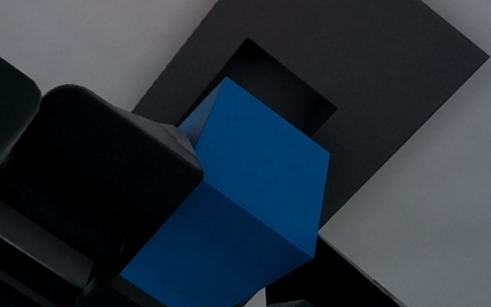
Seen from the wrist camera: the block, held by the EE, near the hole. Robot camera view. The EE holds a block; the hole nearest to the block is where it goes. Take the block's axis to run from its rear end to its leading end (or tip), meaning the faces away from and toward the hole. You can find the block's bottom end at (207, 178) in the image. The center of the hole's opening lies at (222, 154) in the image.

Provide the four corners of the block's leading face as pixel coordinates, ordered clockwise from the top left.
(226, 75), (330, 152), (192, 256), (109, 199)
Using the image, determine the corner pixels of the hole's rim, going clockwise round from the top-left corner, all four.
(247, 36), (338, 108), (199, 258), (117, 196)
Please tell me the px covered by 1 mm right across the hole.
2.7
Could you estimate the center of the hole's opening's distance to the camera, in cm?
21.3 cm
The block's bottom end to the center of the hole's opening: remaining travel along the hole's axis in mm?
19.8 mm
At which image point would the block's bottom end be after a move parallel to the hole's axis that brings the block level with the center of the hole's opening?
(212, 156)
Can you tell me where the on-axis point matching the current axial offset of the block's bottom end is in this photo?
(217, 176)
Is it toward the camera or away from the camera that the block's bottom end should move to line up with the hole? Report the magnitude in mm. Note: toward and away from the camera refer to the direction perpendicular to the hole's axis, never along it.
Toward, 1.7 mm
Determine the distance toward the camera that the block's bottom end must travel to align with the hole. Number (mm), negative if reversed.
+1.7
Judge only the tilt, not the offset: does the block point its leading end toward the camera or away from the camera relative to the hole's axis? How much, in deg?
Toward, 21°
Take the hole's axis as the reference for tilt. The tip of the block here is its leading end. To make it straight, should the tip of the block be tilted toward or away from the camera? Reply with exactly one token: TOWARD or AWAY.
AWAY
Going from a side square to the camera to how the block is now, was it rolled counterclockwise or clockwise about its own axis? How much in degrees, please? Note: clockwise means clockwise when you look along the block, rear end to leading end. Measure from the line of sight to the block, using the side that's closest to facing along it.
Clockwise, 19°
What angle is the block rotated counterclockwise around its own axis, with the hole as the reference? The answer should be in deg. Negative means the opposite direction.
0
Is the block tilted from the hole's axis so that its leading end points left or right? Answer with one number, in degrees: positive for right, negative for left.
+6
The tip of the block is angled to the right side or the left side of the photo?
It is angled to the right side.
